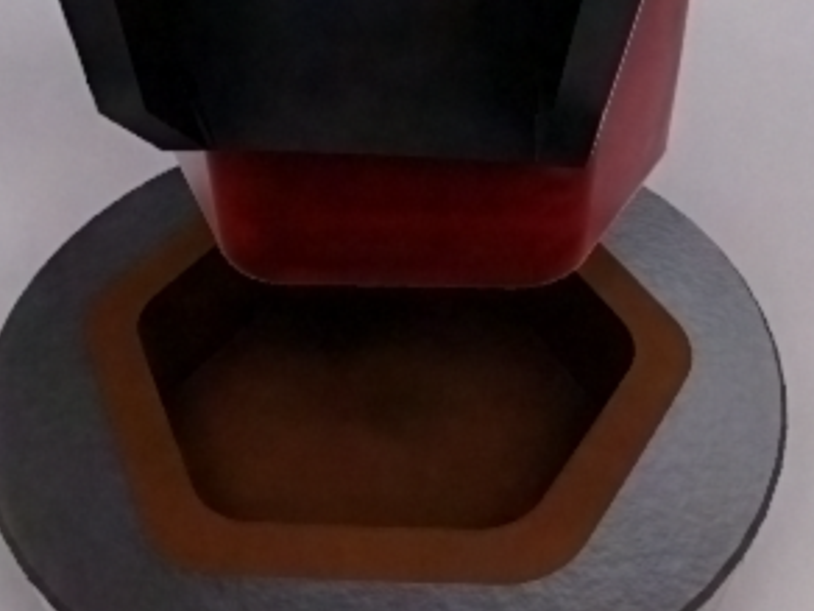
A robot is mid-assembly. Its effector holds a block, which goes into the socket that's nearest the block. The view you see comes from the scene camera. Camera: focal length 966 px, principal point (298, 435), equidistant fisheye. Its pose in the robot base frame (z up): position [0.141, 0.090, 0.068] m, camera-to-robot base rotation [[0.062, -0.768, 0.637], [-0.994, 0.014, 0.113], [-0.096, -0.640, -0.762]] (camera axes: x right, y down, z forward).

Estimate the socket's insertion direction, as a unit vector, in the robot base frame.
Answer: [0.00, 0.00, -1.00]
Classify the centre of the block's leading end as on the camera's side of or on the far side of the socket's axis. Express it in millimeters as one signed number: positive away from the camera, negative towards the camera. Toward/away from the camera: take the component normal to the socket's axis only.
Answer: 9
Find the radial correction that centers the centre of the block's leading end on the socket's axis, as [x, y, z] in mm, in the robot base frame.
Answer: [-9.2, 3.1, 0.0]
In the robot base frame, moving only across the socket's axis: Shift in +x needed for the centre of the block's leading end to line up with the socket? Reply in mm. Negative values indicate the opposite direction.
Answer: -9
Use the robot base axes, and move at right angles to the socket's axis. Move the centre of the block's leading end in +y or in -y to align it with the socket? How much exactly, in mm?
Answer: +y, 3 mm
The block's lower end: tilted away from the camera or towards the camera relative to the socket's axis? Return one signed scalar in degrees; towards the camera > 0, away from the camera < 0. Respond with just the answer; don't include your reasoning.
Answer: 0
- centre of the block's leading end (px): (408, 142)
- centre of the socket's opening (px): (378, 331)
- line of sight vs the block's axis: 57°
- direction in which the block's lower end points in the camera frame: [0.09, 0.63, 0.77]
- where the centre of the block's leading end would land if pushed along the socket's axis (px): (411, 263)
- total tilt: 0°
